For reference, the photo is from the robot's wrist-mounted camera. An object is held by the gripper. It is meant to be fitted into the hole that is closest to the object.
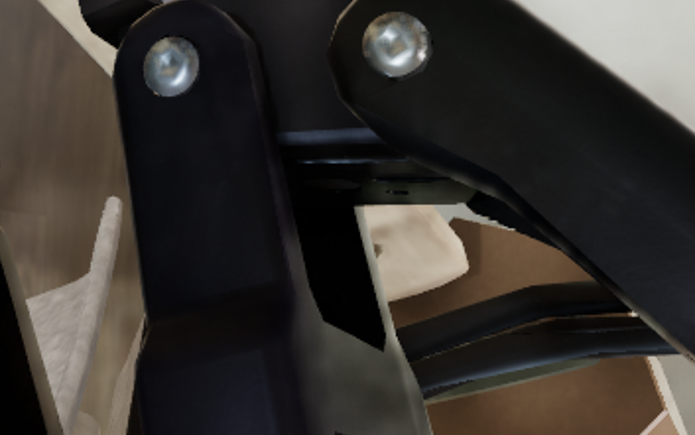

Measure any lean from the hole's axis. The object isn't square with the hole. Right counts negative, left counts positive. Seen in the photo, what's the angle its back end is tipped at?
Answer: 3°
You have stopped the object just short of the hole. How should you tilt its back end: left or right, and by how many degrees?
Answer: Right, 3°
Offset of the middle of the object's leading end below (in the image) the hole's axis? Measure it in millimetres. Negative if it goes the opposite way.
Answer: -15
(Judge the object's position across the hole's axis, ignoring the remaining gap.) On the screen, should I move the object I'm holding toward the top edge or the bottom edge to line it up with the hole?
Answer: bottom
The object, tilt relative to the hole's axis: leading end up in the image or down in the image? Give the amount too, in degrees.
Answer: Up, 2°
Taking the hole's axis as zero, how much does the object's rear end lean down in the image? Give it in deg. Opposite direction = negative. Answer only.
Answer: 2
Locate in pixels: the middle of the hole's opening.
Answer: [497, 361]
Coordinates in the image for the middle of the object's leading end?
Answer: [396, 284]
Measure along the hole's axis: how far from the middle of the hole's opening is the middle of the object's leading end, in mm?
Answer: 2 mm
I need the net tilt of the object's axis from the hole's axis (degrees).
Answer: 3°
